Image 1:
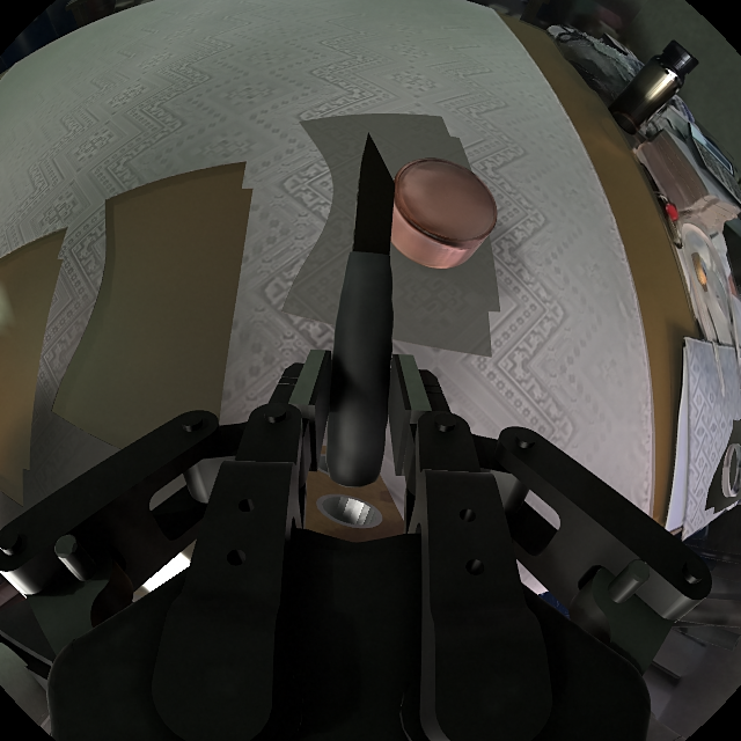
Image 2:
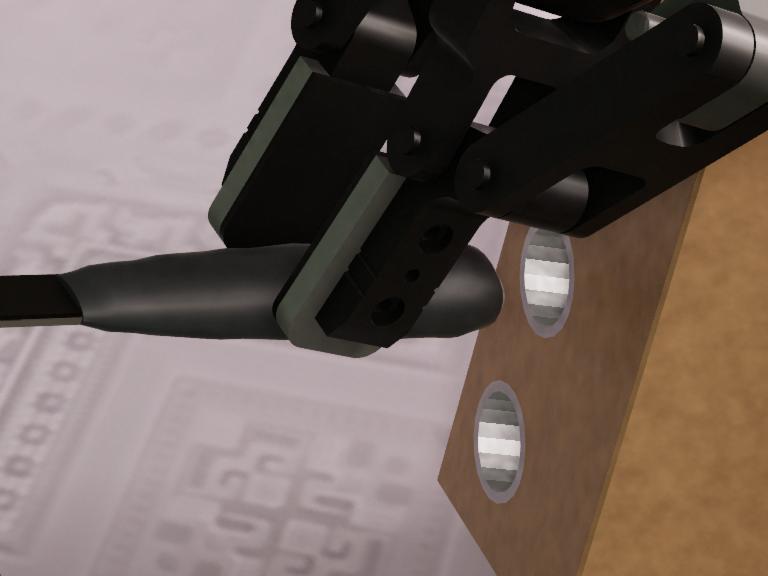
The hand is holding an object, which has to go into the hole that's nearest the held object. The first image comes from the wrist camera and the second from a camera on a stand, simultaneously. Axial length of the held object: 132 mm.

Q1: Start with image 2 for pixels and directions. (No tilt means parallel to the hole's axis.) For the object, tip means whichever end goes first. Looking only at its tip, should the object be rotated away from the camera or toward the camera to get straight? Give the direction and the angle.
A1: Toward the camera, 11°

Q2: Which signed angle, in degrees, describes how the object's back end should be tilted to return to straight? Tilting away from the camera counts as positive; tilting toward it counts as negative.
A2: +11°

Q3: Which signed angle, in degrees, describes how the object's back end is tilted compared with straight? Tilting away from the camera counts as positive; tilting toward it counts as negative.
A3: -11°

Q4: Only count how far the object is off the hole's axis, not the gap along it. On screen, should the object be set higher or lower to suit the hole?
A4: higher

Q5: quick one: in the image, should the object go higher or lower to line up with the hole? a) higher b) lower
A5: a

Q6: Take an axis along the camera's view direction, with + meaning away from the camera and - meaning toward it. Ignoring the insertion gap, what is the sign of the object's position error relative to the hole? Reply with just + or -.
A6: -

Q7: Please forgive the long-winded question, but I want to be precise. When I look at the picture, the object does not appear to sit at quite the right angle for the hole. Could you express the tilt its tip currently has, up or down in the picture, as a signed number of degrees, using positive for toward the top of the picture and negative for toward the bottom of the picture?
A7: +7°

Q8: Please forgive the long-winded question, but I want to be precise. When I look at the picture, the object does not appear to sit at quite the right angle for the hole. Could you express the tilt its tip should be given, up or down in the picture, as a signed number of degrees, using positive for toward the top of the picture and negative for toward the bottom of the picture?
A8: -7°
